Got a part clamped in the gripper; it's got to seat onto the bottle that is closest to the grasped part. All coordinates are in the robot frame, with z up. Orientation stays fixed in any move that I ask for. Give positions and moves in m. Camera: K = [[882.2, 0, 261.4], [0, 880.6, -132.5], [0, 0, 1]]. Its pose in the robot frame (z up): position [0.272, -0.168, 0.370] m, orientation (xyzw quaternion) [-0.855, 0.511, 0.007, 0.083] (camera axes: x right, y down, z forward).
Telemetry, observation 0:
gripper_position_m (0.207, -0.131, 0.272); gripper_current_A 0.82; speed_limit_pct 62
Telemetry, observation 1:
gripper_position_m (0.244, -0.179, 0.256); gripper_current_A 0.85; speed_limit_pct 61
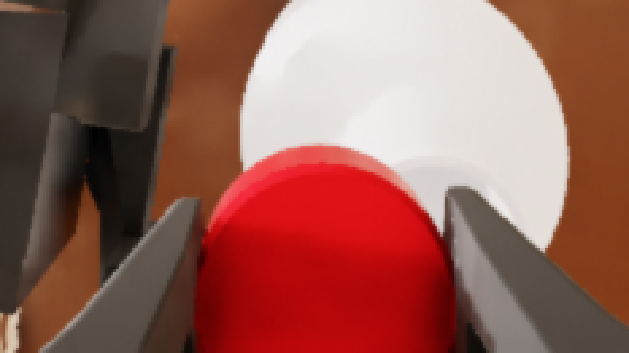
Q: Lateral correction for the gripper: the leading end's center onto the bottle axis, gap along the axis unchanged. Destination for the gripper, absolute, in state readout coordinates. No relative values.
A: (0.252, -0.192, 0.256)
